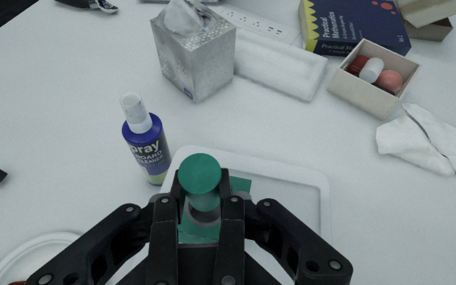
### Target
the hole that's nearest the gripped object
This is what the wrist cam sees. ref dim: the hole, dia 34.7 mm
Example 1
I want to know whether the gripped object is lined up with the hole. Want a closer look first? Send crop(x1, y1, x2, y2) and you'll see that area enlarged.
crop(130, 160, 240, 270)
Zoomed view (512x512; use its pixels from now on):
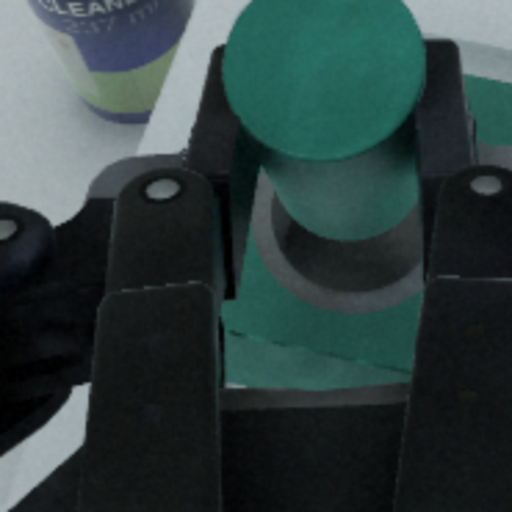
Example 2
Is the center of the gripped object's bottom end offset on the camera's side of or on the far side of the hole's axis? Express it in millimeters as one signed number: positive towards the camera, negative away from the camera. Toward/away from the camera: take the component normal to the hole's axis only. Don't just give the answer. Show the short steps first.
Lower end at (350, 162), hole at (356, 207)
Gap along the axis ≈ 23.8 mm
Pushed straight in, it lands at (354, 205)
Its miss has a component of 2.6 px away from the camera
Scale that way ≈ 4.7 px/mm
Offset = 2.6 / 4.7 = 0.6 mm
Answer: -0.6
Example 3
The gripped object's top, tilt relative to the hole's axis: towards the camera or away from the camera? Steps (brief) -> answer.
Lower end at (350, 162)
50 mm back along its center line: (330, 81)
If it were straight, that would be at (339, 43)
The difference has a component of 36.0 px towards the camera
At about 5.91 px/mm, that's 36.0 / 5.91 = 6.1 mm
Its top leans asin(6.1 / 50) = 7° that way, so its lower end points away from the camera
Answer: towards
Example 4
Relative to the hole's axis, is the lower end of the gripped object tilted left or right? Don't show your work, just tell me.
right
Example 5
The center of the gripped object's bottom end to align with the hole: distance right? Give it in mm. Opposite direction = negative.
0.3
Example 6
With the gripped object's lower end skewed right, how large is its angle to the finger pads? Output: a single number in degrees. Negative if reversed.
2
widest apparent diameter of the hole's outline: 171 px
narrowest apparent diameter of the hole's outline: 163 px
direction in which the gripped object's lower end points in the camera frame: [-0.02, 0.43, 0.90]
